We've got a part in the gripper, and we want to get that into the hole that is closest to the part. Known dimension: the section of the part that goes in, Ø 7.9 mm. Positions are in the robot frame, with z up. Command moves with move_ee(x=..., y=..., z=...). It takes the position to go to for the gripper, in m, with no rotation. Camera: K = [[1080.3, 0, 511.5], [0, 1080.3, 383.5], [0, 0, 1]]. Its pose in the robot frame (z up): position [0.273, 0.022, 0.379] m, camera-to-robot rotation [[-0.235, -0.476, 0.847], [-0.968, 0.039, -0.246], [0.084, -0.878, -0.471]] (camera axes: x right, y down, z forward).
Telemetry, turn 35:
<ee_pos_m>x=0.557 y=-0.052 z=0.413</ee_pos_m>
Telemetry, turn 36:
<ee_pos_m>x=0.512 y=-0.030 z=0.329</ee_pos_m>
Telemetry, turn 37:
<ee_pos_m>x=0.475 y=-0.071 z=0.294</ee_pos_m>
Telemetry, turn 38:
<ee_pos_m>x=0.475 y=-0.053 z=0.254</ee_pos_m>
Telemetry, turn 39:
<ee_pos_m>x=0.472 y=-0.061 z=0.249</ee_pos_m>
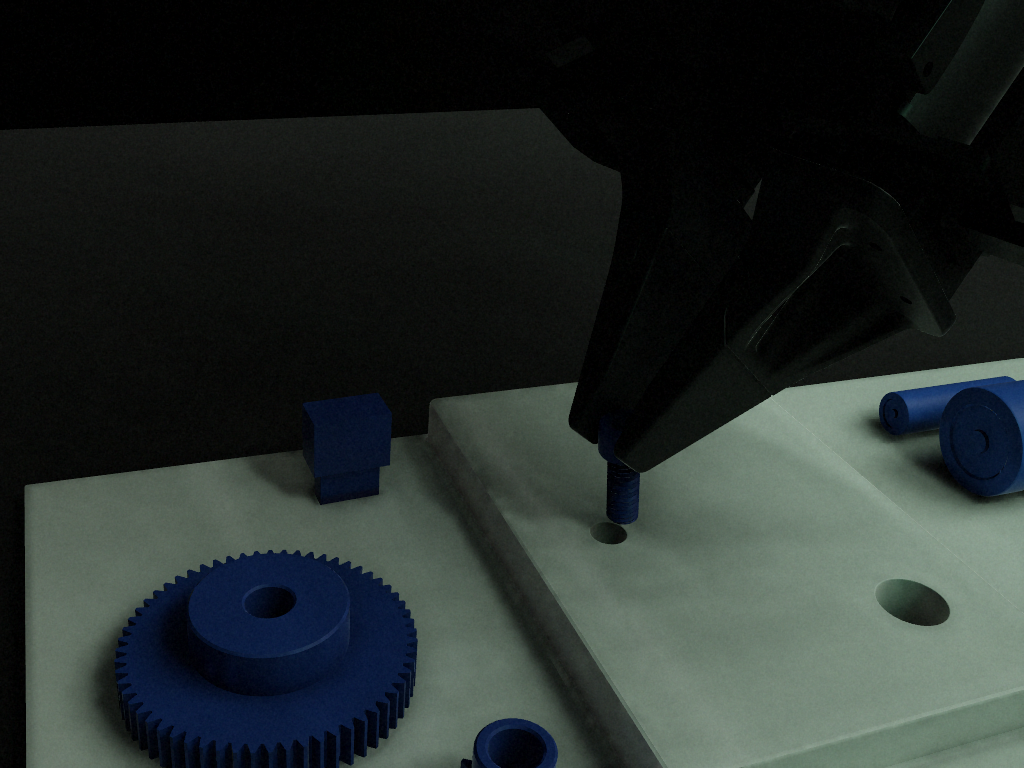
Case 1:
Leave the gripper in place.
move_ee(x=0.472, y=-0.061, z=0.249)
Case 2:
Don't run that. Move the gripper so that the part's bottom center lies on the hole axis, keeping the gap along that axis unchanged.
move_ee(x=0.472, y=-0.058, z=0.249)
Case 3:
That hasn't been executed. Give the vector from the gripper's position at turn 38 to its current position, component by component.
x=-0.003 y=-0.008 z=-0.005
